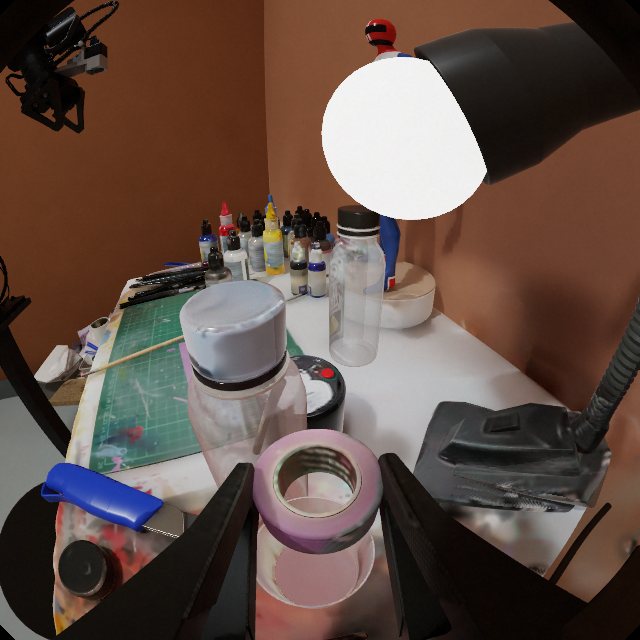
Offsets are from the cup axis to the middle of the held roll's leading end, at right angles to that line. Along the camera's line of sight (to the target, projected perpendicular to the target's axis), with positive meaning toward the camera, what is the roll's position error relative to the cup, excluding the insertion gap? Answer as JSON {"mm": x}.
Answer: {"mm": -9.7}

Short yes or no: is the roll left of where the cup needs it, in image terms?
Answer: No

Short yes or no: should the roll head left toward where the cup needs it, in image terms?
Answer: Yes

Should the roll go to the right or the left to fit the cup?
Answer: It should go to the left.
